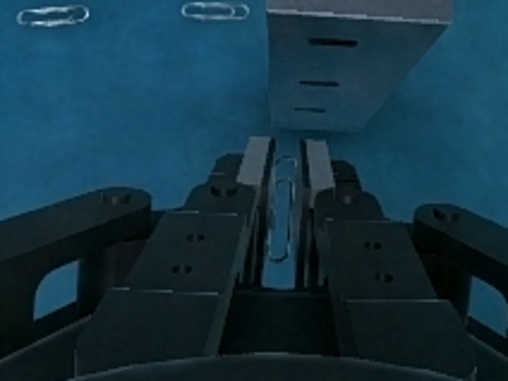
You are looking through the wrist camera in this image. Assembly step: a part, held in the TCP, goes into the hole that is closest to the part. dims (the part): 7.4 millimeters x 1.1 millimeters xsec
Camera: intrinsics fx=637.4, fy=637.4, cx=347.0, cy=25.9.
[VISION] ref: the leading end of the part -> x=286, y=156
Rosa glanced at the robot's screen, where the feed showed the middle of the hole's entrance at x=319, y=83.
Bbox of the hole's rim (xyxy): [298, 80, 340, 86]
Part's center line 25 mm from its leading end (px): x=279, y=250
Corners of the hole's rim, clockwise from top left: x=299, y=80, x=340, y=82, x=338, y=86, x=298, y=84
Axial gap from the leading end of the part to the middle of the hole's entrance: 2.07 cm
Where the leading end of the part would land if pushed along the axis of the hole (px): x=290, y=82

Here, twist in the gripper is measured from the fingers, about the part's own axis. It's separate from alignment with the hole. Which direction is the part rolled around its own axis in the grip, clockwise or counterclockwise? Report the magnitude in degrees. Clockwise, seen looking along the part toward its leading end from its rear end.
Unclear from this view: probably between 18° clockwise and 23° counterclockwise. A closer look or another angle would help.

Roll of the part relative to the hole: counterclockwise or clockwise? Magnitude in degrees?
Unclear from this view: somewhere between 20° clockwise and 21° counterclockwise. I'd look again from closer, or from another side.

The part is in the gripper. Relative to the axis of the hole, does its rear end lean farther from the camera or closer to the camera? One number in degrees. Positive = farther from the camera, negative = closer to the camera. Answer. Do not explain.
-15

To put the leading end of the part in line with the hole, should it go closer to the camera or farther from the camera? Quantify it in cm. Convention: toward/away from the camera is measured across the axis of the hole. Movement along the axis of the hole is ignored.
Can't tell exactly from this view: probably between 0.90 cm closer and 0.40 cm farther. A closer look or another angle would help.

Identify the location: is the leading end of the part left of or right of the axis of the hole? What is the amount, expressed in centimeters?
Left, 0.80 cm

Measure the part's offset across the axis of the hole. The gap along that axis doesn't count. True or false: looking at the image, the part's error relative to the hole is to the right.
False
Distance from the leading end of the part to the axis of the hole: 0.80 cm
